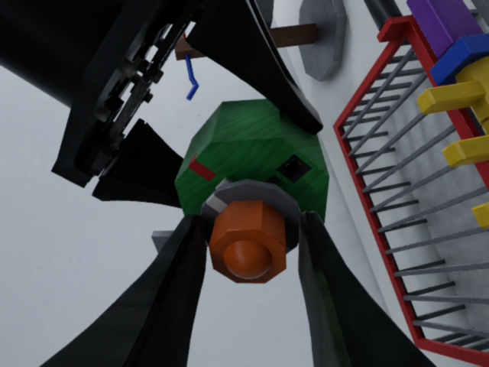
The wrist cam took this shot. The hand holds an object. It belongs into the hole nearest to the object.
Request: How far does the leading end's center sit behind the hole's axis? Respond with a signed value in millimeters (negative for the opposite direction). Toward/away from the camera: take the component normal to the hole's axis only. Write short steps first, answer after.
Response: Leading end at [252, 203], hole at [252, 203]
Gap along the axis ≈ 3.5 mm
Pushed straight in, it lands at [253, 198]
Its miss has a component of 5.6 px toward the viewer
Scale that way ≈ 1.69 px/mm
Offset = 5.6 / 1.69 = 3.3 mm
Answer: -3.3
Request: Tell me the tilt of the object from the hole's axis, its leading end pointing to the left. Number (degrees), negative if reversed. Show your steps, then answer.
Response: Leading end at [252, 203]
30 mm back along its center line: [248, 254]
If it were straight, that would be at [250, 259]
The difference has a component of 2.3 px to the left
At about 2.85 px/mm, that's 2.3 / 2.85 = 0.8 mm
Its back end leans asin(0.8 / 30) = 2° that way, so its leading end points to the right
Answer: -2
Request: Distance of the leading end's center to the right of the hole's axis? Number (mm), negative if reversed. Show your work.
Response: Leading end at [252, 203], hole at [252, 203]
Gap along the axis ≈ 3.5 mm
Pushed straight in, it lands at [253, 198]
Its miss has a component of 0.3 px to the right
Scale that way ≈ 2.23 px/mm
Offset = 0.3 / 2.23 = 0.1 mm
Answer: 0.1
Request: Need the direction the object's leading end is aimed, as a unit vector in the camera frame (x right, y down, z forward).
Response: [0.08, -0.53, 0.84]
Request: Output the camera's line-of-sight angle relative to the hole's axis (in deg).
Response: 41
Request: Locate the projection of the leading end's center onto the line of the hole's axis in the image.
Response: [252, 209]
